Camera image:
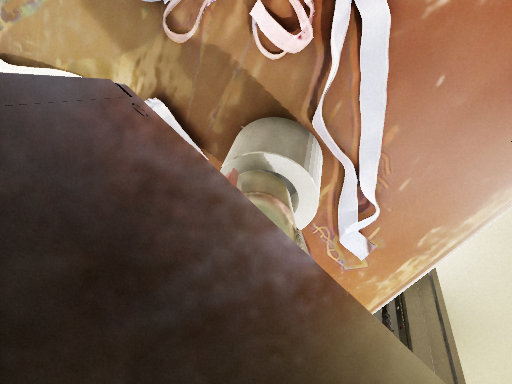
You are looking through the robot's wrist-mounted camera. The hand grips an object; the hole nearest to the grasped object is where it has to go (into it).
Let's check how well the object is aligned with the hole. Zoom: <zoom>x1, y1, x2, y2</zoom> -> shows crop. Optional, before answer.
<zoom>180, 110, 330, 260</zoom>
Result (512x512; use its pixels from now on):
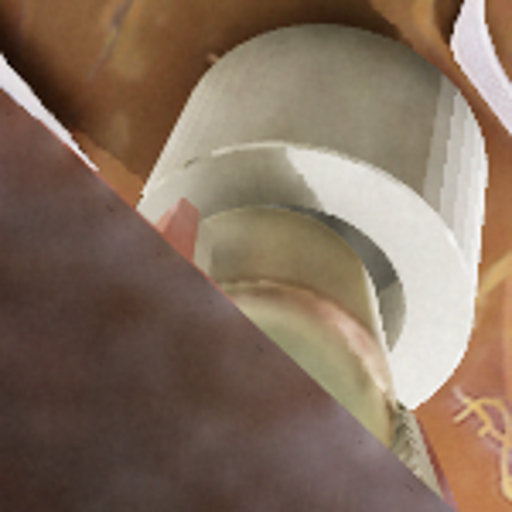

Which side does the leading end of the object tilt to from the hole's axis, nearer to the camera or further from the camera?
Further

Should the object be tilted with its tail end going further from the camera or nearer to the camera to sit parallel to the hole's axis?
Further

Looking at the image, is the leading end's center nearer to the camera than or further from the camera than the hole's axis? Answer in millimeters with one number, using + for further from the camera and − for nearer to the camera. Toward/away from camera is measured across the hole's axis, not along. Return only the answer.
-0.5

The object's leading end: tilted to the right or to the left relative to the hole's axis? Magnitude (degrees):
Left, 4.9°

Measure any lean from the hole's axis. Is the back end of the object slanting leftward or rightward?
It slants rightward.
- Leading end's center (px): [261, 316]
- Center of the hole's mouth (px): [290, 301]
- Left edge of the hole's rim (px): [180, 268]
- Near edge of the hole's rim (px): [319, 209]
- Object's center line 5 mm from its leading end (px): [260, 326]
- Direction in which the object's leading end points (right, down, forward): [0.02, -0.30, 0.95]
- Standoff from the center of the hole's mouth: 6.8 mm
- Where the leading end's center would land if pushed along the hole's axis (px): [268, 292]
